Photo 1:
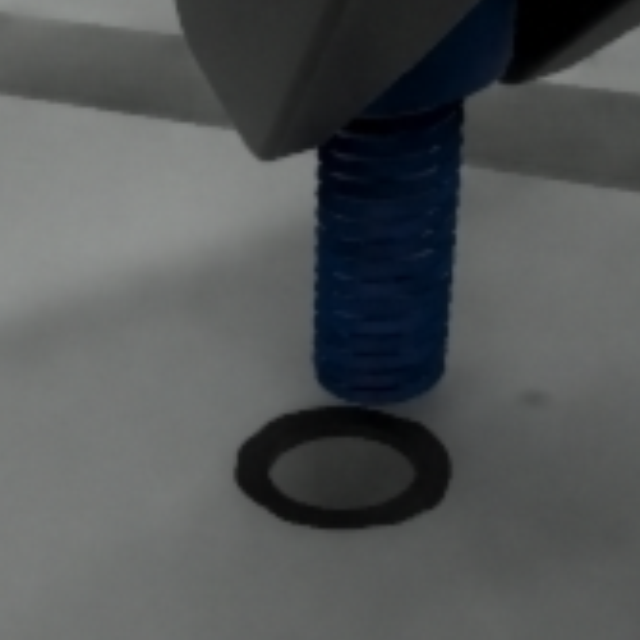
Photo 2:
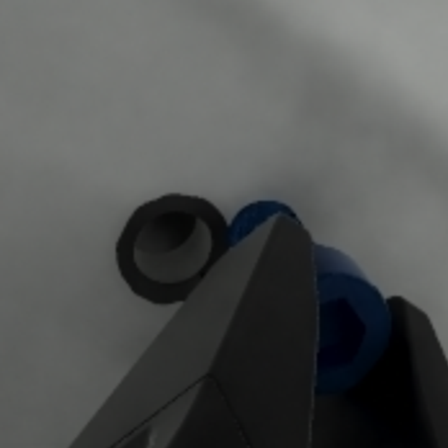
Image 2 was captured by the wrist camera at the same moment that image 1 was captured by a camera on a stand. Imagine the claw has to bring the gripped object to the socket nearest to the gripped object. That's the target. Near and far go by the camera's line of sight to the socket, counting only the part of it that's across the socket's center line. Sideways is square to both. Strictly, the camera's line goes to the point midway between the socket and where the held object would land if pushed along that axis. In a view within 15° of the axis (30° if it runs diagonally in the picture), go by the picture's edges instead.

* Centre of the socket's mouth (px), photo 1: (341,465)
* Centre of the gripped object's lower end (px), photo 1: (377,369)
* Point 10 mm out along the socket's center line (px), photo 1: (345,322)
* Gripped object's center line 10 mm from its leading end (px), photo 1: (384,228)
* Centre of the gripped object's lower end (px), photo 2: (263,232)
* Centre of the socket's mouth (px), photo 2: (173,249)
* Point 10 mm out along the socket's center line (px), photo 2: (190,283)
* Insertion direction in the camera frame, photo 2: [-0.32, -0.26, 0.91]
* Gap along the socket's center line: 0 mm
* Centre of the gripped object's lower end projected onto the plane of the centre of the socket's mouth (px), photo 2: (262,231)
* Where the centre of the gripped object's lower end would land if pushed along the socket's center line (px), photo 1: (377,375)
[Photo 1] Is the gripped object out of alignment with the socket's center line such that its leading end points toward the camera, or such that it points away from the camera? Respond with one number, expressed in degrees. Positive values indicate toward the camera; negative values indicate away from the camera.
0
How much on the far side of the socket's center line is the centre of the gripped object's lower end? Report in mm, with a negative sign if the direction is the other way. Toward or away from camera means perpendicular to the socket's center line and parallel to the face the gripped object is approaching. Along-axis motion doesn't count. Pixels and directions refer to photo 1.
10
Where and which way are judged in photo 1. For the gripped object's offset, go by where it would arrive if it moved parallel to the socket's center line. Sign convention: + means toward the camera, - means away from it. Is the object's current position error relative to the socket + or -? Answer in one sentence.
The error is -.
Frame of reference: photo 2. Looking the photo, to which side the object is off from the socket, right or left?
Right
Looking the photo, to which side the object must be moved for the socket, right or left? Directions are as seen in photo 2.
Left
